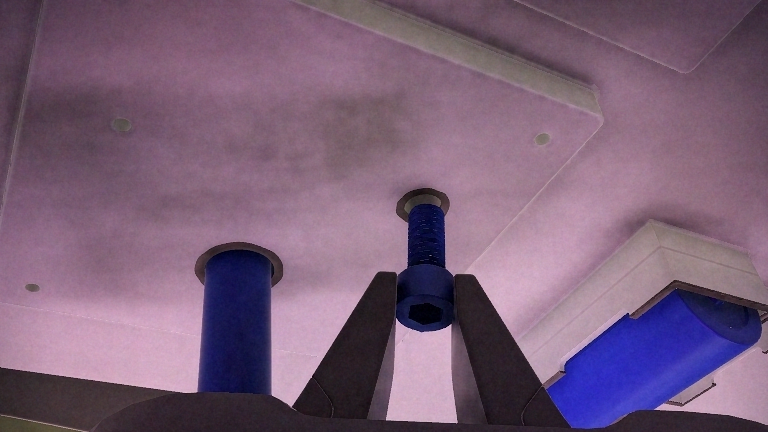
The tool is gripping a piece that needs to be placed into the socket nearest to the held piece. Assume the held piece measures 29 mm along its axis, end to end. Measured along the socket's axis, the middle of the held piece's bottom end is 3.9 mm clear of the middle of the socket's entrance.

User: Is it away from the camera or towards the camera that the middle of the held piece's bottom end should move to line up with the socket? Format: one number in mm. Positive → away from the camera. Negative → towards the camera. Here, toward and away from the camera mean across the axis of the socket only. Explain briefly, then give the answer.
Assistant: Leading end at (426, 214), socket at (423, 207)
Gap along the axis ≈ 3.9 mm
Pushed straight in, it lands at (424, 201)
Its miss has a component of 4.8 px towards the camera
Scale that way ≈ 2.81 px/mm
Offset = 4.8 / 2.81 = 1.7 mm
Answer: 1.7

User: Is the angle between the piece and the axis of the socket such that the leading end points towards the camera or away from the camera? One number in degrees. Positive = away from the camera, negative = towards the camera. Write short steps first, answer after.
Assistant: If it were straight, the piece would be seen about 50° from end-on
It's seen about 45° from end-on
Its rear end leans 50 - 45 = 5° towards the camera, so its leading end points away from the camera
Answer: 5

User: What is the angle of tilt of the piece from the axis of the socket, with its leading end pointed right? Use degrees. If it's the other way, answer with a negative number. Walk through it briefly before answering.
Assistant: Leading end at (426, 214)
20 mm back along its center line: (424, 281)
If it were straight, that would be at (439, 285)
The difference has a component of 13.9 px left
At about 4.74 px/mm, that's 13.9 / 4.74 = 2.9 mm
Its rear end leans asin(2.9 / 20) = 8° that way, so its leading end points right
Answer: 8
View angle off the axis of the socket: 49°
